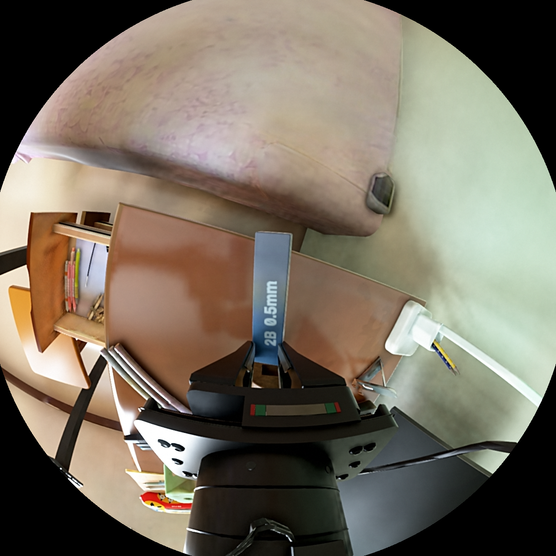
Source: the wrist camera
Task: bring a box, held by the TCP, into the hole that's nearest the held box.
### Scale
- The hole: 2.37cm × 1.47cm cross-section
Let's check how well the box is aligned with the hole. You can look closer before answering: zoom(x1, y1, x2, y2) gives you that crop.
zoom(160, 270, 330, 440)
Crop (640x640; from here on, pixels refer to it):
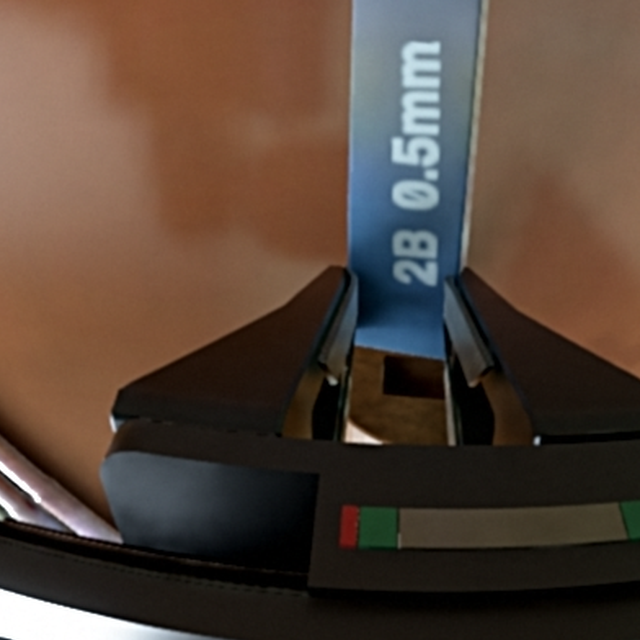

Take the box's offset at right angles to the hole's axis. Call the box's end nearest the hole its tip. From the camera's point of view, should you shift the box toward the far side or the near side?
The far side

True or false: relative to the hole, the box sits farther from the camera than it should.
False

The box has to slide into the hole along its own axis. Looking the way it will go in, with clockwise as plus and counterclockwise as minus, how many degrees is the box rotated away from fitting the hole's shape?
+8°

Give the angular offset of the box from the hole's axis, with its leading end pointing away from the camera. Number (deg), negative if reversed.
1

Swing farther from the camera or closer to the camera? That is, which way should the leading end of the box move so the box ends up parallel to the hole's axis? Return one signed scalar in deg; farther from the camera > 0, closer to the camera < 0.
-1

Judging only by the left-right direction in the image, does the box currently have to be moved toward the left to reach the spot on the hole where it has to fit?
No

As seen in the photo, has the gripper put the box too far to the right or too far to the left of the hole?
It has put it too far to the left.

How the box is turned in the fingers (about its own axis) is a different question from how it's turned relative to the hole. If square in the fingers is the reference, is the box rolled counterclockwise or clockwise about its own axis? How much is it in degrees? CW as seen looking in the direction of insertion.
12 degrees clockwise

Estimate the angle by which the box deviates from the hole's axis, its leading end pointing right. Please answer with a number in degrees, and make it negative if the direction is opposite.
1

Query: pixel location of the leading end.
(405, 334)

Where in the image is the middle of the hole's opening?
(430, 378)

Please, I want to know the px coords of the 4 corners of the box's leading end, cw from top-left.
(363, 308), (460, 323), (451, 362), (346, 344)

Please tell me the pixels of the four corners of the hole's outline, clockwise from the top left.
(384, 355), (480, 362), (480, 402), (378, 393)

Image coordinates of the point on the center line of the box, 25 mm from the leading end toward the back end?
(409, 241)

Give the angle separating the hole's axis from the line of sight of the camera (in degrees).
49

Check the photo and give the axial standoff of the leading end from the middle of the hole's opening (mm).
16

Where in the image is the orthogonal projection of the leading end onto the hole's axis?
(435, 325)
